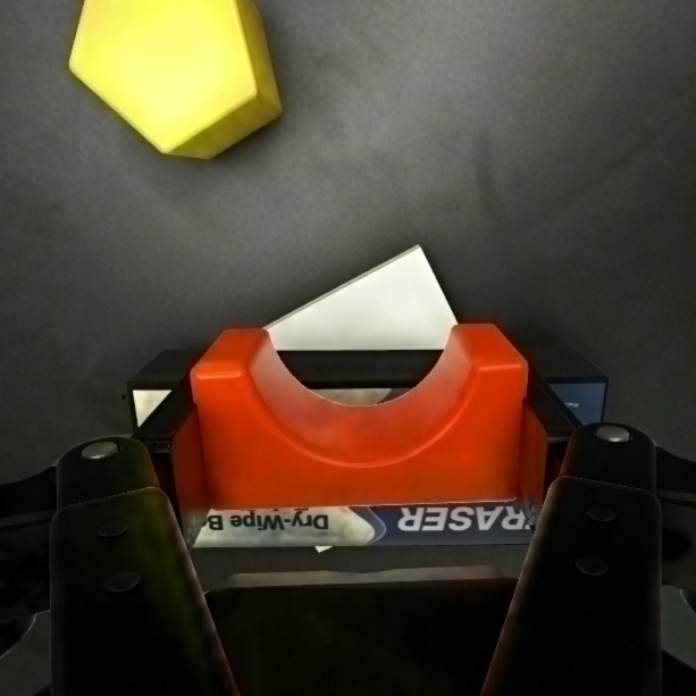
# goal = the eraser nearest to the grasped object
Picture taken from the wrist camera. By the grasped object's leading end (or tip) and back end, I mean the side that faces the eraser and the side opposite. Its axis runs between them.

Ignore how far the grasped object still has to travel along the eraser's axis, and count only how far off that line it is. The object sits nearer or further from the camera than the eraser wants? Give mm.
Nearer, 30 mm.
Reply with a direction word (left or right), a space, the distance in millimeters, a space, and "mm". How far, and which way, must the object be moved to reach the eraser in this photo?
right 2 mm
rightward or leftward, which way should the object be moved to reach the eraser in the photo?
rightward
